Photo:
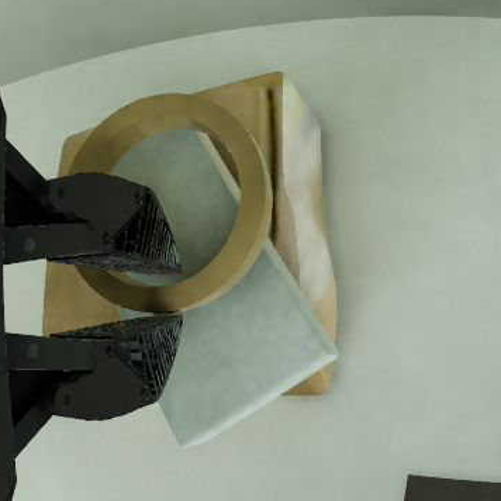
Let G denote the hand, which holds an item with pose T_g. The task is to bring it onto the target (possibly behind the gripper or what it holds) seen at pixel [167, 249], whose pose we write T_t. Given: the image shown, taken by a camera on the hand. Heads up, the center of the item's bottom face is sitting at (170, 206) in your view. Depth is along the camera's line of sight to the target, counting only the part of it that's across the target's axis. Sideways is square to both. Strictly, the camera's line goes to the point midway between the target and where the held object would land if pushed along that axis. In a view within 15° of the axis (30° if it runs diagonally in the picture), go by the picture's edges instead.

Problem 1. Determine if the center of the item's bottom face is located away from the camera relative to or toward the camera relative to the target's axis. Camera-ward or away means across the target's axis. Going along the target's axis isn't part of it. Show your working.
Leading end at (170, 206), target at (167, 249)
Gap along the axis ≈ 23.1 mm
Pushed straight on, it lands at (196, 220)
Its miss has a component of 14.7 px toward the camera
Scale that way ≈ 1.52 px/mm
Offset = 14.7 / 1.52 = 9.7 mm
Answer: Toward
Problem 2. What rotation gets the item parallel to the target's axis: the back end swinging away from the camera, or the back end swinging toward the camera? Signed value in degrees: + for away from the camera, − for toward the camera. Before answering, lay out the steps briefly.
Leading end at (170, 206)
10 mm back along its center line: (162, 202)
If it were straight, that would be at (157, 199)
The difference has a component of 4.9 px toward the camera
At about 1.63 px/mm, that's 4.9 / 1.63 = 3.0 mm
Its back end leans asin(3.0 / 10) = 17° that way, so its leading end points away from the camera
Answer: +17
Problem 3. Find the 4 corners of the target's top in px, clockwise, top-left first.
(70, 182), (171, 88), (328, 354), (179, 449)
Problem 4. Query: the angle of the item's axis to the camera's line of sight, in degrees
23°
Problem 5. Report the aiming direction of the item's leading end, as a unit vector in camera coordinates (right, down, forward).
[0.04, 0.01, 1.00]
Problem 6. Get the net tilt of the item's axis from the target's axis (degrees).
18°
